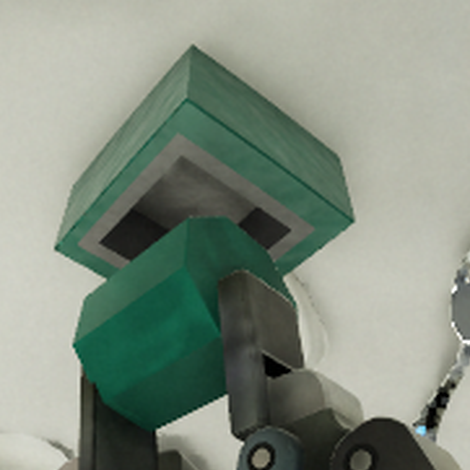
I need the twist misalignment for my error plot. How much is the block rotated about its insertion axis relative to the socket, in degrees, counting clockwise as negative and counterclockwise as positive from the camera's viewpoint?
-6°

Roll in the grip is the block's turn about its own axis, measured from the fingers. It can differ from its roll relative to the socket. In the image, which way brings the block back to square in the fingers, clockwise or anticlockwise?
clockwise

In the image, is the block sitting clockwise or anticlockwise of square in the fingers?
anticlockwise

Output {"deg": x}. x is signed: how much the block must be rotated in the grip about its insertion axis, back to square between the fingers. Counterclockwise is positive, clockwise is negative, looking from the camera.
{"deg": -5}
